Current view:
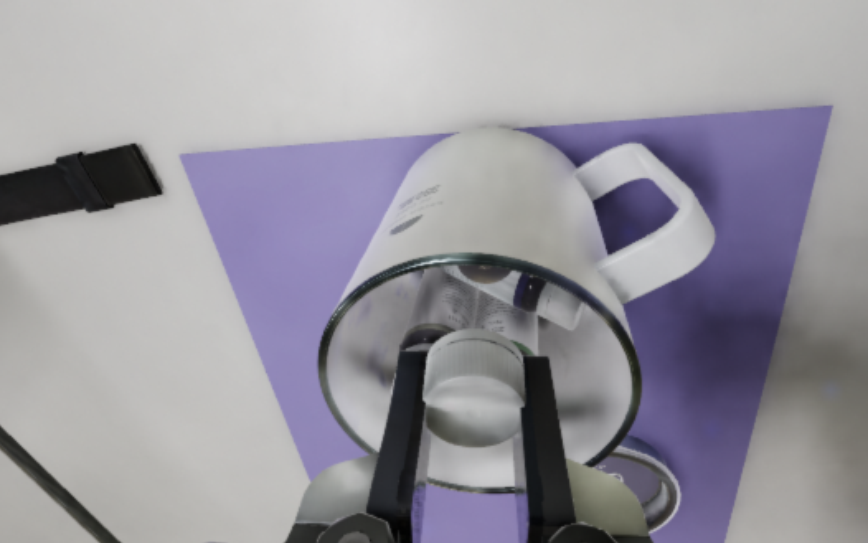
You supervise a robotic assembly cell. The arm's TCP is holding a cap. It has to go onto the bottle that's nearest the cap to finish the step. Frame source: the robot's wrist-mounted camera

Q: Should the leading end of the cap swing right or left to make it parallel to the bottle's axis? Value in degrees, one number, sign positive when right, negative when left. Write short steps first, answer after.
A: Leading end at (474, 365)
10 mm back along its center line: (473, 400)
If it were straight, that would be at (470, 400)
The difference has a component of 3.5 px right
At about 4.92 px/mm, that's 3.5 / 4.92 = 0.7 mm
Its tail end leans asin(0.7 / 10) = 4° that way, so its leading end points left
Final answer: 4

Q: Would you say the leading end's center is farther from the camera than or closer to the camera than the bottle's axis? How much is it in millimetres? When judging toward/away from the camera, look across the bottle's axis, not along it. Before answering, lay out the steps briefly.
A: Leading end at (474, 365), bottle at (484, 259)
Gap along the axis ≈ 32.8 mm
Pushed straight on, it lands at (484, 281)
Its miss has a component of 21.3 px farther from the camera
Scale that way ≈ 3.04 px/mm
Offset = 21.3 / 3.04 = 7.0 mm
Final answer: farther, 7.0 mm

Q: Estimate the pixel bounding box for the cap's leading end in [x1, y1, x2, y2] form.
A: [425, 327, 523, 399]

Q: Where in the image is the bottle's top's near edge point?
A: (488, 233)

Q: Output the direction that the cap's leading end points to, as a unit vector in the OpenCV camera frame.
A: [0.03, -0.50, 0.87]

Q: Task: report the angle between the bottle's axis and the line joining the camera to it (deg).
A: 32 deg

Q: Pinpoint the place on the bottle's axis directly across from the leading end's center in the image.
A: (475, 340)
